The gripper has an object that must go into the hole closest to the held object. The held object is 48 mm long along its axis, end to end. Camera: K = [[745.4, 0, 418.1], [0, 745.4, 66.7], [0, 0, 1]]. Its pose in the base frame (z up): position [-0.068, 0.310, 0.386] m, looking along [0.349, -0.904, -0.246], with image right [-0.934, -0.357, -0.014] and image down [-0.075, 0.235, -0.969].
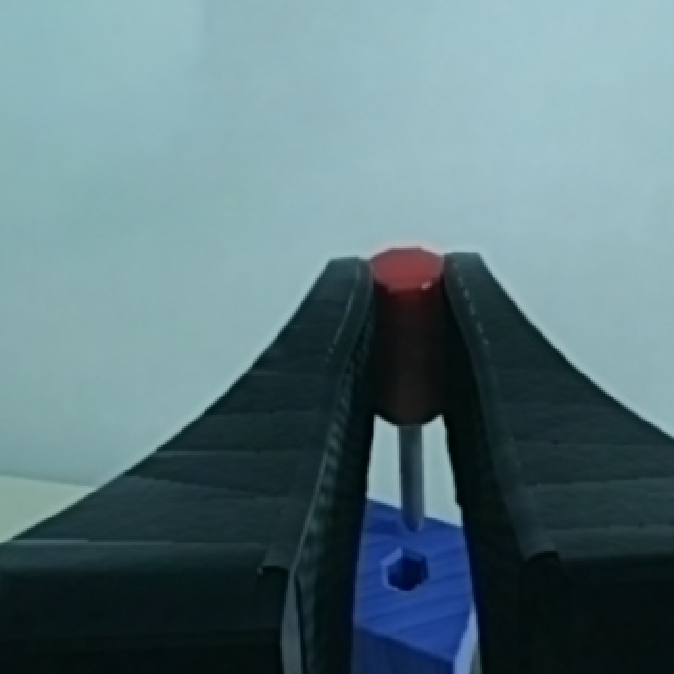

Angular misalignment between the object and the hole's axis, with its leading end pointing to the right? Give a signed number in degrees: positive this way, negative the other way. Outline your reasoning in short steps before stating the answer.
Leading end at x=413, y=527
30 mm back along its center line: x=408, y=368
If it were straight, that would be at x=410, y=370
The difference has a component of 2.0 px to the left
At about 6.41 px/mm, that's 2.0 / 6.41 = 0.3 mm
Its back end leans asin(0.3 / 30) = 1° that way, so its leading end points to the right
Final answer: 1
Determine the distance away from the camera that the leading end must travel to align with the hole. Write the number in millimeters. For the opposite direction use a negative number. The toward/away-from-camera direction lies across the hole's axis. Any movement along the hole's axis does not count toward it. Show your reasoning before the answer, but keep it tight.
Leading end at x=413, y=527, hole at x=405, y=569
Gap along the axis ≈ 1.2 mm
Pushed straight in, it lands at x=413, y=533
Its miss has a component of 35.3 px further from the camera
Scale that way ≈ 5.41 px/mm
Offset = 35.3 / 5.41 = 6.5 mm
Final answer: -6.5
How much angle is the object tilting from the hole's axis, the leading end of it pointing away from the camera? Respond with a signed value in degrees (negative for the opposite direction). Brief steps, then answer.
Leading end at x=413, y=527
30 mm back along its center line: x=408, y=368
If it were straight, that would be at x=410, y=370
The difference has a component of 1.7 px further from the camera
At about 4.1 px/mm, that's 1.7 / 4.1 = 0.4 mm
Its back end leans asin(0.4 / 30) = 1° that way, so its leading end points nearer to the camera
Final answer: -1
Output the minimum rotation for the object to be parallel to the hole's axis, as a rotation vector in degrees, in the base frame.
[0, -1, 0]
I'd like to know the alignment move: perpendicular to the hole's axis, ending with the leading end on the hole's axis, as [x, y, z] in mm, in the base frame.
[-1.1, 6.6, 0.0]
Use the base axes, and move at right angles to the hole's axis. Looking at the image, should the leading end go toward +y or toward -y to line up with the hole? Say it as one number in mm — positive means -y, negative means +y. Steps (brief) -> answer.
Move to the right ≈ -1.5 mm, along [-0.92, -0.38, 0.00]
Move further from the camera ≈ -6.5 mm, along [0.38, -0.92, 0.00]
y: -1.5 × -0.38 + -6.5 × -0.92 = 6.6 mm
Final answer: -6.6
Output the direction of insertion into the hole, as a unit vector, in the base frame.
[0.00, 0.00, -1.00]
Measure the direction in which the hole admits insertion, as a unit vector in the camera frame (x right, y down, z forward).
[0.01, 0.97, 0.25]
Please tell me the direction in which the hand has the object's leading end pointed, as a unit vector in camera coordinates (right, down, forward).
[0.03, 0.97, 0.23]
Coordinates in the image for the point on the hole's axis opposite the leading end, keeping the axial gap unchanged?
x=405, y=563
